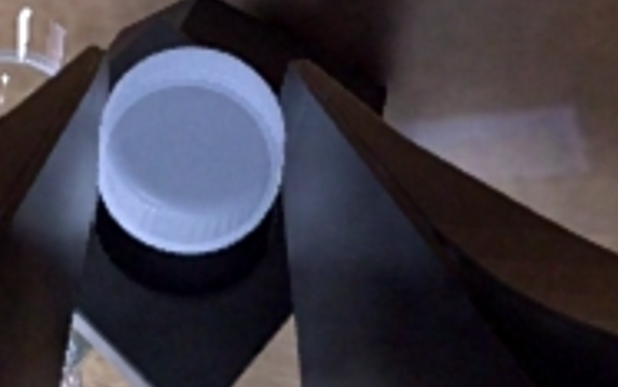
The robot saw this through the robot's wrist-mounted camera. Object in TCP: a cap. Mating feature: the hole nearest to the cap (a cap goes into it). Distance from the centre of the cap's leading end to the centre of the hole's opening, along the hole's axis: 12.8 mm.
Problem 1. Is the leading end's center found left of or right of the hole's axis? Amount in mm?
0.8 mm left

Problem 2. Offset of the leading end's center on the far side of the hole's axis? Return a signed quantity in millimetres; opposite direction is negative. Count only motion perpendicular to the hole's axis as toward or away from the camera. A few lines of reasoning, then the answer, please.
Leading end at (188, 161), hole at (185, 204)
Gap along the axis ≈ 12.8 mm
Pushed straight in, it lands at (183, 188)
Its miss has a component of 14.5 px away from the camera
Scale that way ≈ 5.87 px/mm
Offset = 14.5 / 5.87 = 2.5 mm
Final answer: 2.5
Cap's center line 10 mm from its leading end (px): (192, 136)
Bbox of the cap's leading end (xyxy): [95, 77, 279, 253]
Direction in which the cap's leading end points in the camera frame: [-0.07, 0.46, 0.88]
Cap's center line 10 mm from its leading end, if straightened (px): (192, 135)
